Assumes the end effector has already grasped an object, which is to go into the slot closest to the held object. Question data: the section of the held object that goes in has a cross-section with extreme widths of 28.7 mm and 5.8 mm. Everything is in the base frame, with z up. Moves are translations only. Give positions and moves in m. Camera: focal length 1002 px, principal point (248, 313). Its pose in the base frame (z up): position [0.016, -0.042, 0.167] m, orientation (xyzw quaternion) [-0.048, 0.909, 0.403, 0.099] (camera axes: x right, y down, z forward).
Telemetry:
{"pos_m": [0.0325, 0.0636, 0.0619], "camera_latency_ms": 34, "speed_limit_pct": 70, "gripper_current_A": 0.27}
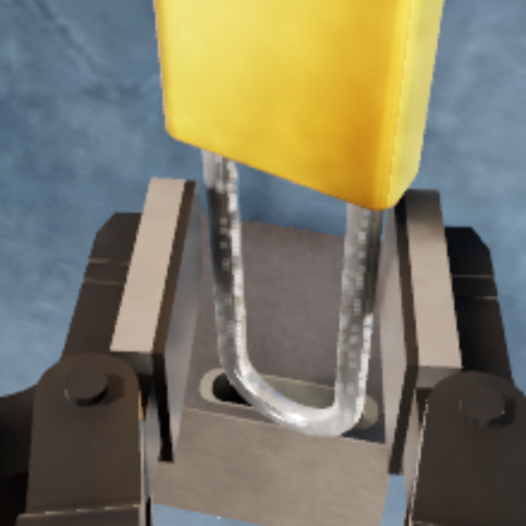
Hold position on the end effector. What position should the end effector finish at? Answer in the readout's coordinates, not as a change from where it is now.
[0.0325, 0.0636, 0.0619]
